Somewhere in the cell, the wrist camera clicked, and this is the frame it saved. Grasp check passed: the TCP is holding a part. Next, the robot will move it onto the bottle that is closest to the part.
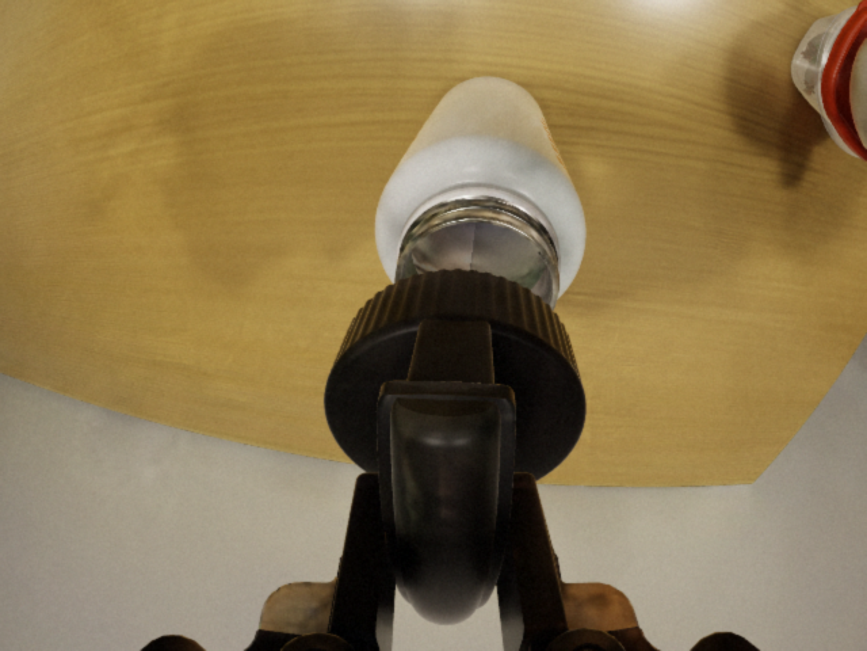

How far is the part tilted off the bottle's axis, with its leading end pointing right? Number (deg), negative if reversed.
-3
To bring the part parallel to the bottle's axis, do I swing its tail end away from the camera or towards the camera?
away
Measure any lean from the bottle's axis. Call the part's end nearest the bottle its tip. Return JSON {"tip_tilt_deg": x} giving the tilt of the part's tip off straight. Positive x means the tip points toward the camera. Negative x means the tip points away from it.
{"tip_tilt_deg": -5}
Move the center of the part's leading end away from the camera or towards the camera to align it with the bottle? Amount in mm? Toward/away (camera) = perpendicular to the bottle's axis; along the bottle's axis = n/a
3 mm towards
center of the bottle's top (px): x=475, y=292
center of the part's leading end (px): x=457, y=371
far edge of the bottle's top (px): x=468, y=353
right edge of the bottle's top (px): x=557, y=302
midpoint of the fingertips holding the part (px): x=443, y=504
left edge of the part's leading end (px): x=343, y=360
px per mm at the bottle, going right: 2.8
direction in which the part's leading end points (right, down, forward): [0.08, -0.57, 0.82]
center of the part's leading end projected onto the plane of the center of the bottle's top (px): x=466, y=298
